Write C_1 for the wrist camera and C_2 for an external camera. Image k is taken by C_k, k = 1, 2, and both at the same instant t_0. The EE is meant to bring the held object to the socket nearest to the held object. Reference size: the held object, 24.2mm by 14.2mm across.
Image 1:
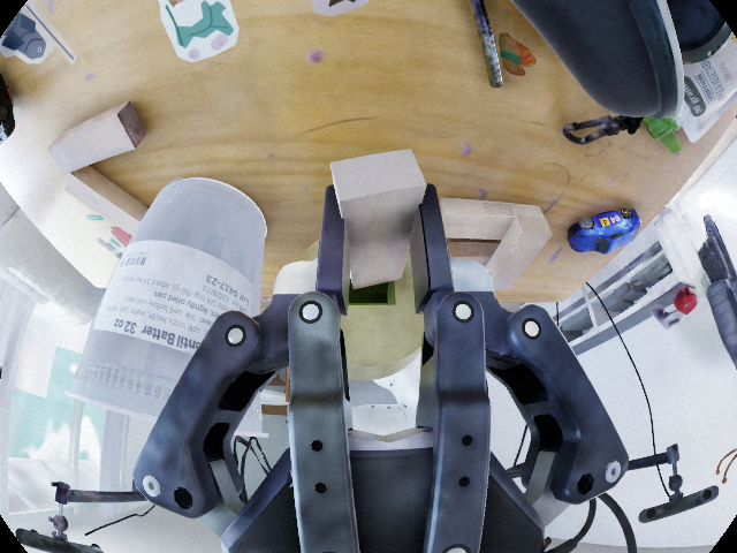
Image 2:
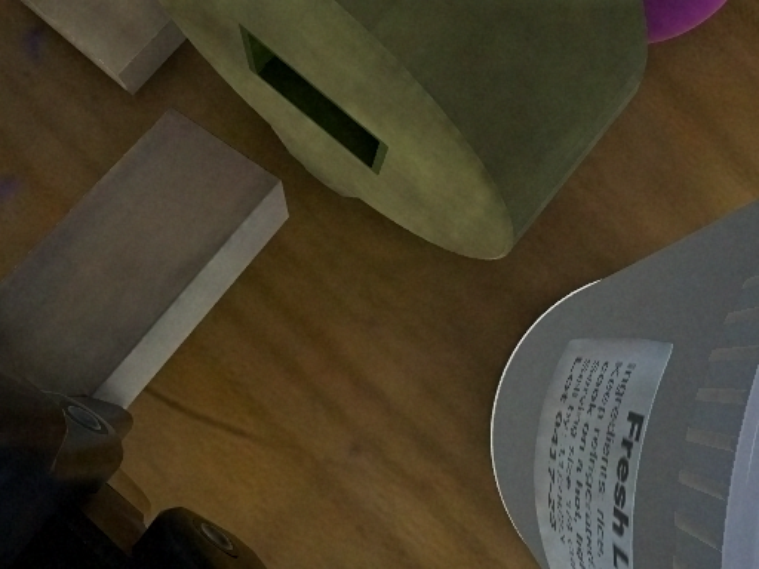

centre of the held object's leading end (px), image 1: (374, 271)
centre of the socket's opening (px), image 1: (365, 287)
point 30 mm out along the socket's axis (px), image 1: (366, 256)
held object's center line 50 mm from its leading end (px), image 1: (375, 219)
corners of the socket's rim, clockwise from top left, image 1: (339, 273), (390, 272), (392, 302), (338, 303)
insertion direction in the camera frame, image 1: [-0.02, 0.51, 0.86]
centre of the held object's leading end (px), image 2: (232, 163)
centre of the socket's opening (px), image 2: (313, 105)
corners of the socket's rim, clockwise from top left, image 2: (247, 32), (379, 141), (371, 168), (256, 73)
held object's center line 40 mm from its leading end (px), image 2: (74, 338)
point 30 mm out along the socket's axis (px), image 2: (205, 230)
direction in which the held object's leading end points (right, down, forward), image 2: [0.58, -0.76, 0.30]
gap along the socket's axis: 18 mm
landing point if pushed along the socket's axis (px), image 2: (296, 90)
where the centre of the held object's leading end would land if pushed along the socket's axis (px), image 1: (372, 288)

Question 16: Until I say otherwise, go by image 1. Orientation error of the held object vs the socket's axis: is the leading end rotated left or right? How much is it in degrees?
right, 1.0 degrees

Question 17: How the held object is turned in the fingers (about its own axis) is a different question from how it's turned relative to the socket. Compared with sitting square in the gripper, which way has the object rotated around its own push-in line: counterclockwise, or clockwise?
It has rotated counterclockwise, by 12.9 degrees.

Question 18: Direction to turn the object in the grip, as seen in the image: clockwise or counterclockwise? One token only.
clockwise

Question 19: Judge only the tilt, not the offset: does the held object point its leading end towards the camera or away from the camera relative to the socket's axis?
away

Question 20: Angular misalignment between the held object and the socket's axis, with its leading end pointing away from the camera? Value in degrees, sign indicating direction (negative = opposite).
10.8

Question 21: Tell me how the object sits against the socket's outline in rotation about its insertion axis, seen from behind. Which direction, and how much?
Counterclockwise, 12.4 degrees

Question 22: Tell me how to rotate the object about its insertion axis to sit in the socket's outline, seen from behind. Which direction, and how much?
Clockwise, 12.4 degrees
